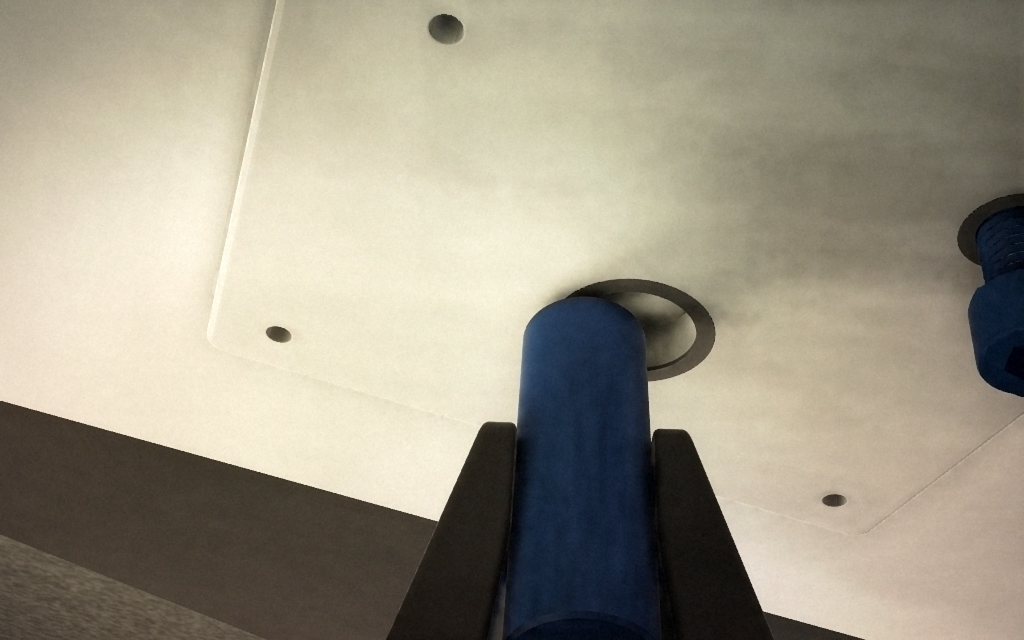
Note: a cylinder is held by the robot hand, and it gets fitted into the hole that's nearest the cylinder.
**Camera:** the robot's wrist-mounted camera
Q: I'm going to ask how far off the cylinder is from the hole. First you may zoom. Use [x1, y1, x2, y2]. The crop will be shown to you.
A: [250, 110, 780, 640]
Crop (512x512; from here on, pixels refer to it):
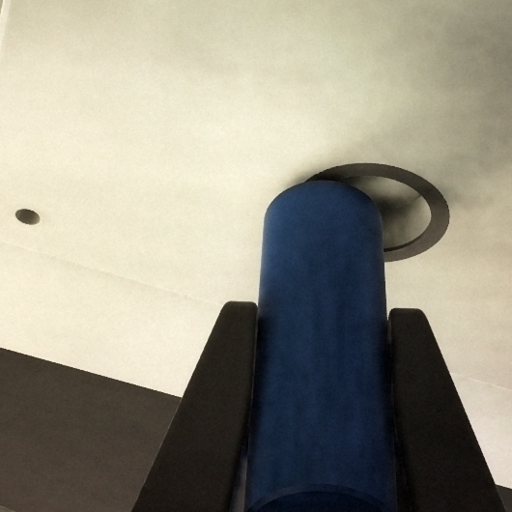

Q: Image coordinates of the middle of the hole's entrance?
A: [369, 215]

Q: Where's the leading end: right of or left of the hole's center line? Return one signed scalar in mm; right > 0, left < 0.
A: -6.4

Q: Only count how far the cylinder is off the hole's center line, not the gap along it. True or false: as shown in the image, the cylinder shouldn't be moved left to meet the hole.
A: True

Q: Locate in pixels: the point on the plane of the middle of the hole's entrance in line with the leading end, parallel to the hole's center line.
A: [324, 208]

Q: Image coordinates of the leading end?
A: [322, 223]

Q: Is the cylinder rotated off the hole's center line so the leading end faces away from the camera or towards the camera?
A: away

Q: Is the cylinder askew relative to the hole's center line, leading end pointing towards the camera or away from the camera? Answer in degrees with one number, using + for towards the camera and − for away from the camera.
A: -10

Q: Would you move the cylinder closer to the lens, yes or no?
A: No

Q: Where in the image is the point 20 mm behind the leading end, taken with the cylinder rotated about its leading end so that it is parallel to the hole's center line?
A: [309, 345]

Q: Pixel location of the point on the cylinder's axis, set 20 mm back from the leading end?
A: [321, 329]

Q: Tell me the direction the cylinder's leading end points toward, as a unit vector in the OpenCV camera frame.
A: [0.05, -0.65, 0.76]

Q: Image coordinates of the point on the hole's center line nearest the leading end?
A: [368, 230]

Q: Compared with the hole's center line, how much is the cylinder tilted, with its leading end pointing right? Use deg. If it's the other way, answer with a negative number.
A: -4

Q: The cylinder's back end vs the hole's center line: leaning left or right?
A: right
